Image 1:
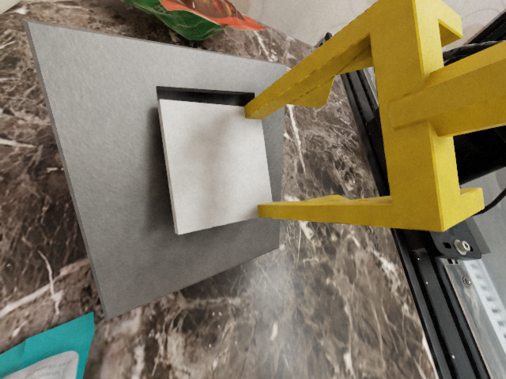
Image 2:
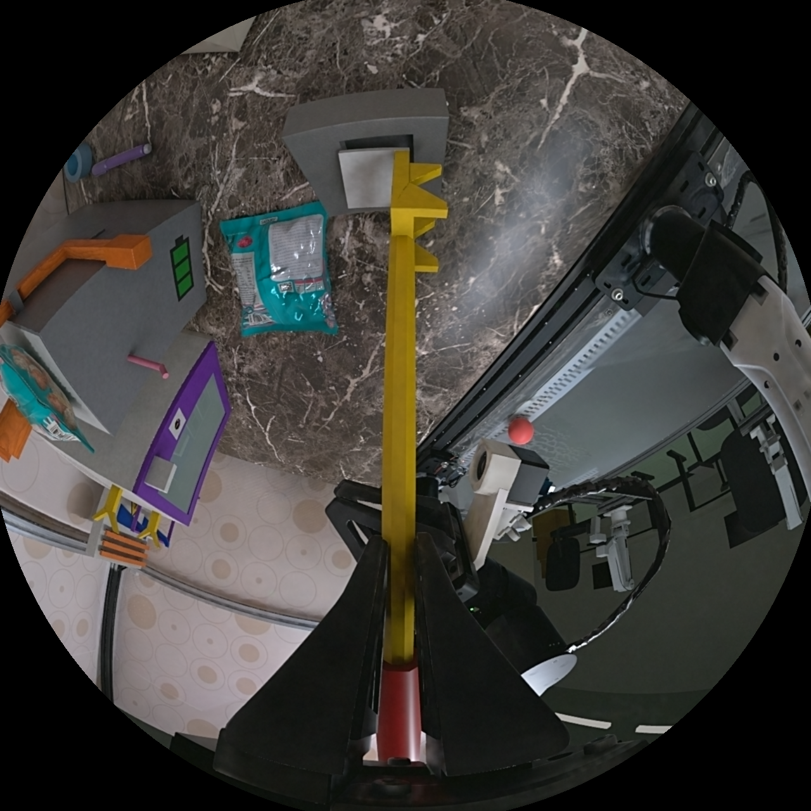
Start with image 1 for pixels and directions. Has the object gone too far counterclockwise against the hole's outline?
No
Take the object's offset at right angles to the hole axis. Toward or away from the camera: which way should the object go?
Away from the camera
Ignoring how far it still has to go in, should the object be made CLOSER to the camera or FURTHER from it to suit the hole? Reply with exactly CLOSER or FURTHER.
FURTHER
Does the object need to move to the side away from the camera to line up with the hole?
Yes
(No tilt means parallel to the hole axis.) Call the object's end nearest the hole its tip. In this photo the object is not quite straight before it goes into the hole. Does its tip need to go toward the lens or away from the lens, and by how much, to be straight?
Toward the lens, 8°
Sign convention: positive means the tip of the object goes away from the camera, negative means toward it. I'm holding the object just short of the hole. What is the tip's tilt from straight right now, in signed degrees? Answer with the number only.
8
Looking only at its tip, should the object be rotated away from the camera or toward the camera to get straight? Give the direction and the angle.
Toward the camera, 8°
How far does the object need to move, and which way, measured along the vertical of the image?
6 mm toward the top
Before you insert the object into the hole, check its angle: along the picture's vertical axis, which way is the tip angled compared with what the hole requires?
Down
